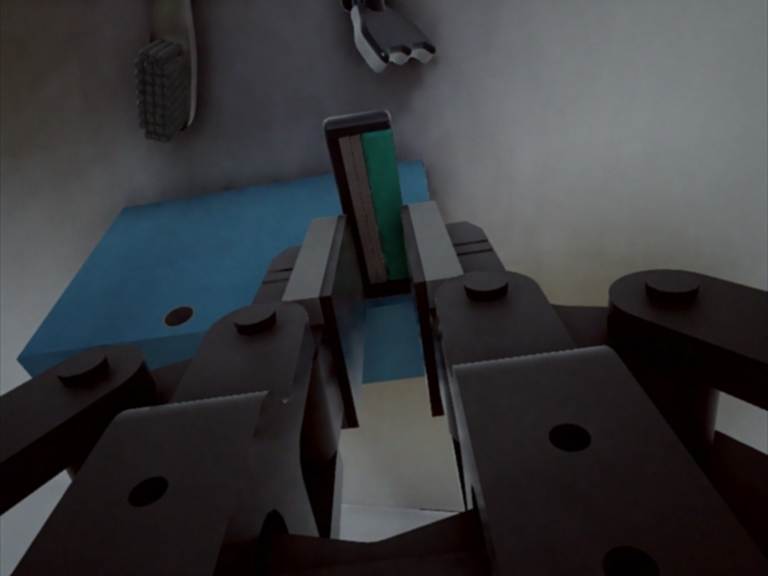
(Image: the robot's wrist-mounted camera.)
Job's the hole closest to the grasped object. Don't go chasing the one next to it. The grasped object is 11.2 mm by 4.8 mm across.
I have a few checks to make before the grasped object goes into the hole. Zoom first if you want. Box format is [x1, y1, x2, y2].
[230, 90, 490, 350]
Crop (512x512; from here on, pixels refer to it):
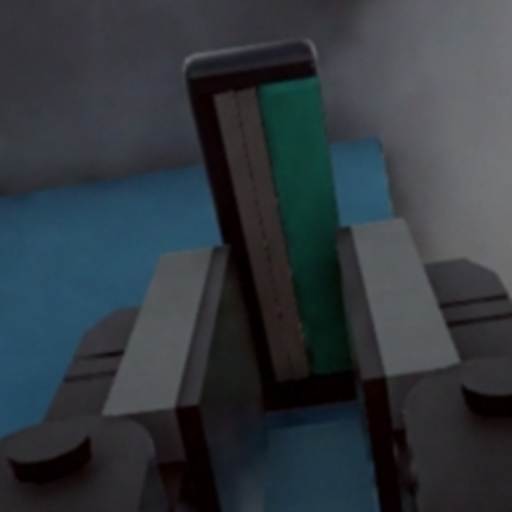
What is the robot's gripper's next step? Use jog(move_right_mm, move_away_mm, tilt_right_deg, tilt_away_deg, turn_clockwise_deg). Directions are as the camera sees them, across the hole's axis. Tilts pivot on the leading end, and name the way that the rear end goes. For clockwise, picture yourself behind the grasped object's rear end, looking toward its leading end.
jog(-0.1, -0.3, -1, 7, 1)
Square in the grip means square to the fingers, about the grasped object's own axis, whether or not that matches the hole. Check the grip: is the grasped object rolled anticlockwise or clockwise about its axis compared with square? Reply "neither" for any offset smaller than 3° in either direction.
neither
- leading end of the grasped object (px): [309, 378]
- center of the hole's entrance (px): [310, 387]
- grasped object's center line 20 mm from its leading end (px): [281, 232]
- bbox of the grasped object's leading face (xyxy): [258, 358, 360, 400]
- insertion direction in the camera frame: [0.17, 0.77, 0.62]
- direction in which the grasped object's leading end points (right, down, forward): [0.14, 0.69, 0.71]
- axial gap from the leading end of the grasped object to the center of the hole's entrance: 1.0 mm
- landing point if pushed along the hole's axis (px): [310, 385]
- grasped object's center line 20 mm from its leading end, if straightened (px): [275, 218]
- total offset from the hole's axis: 0.4 mm
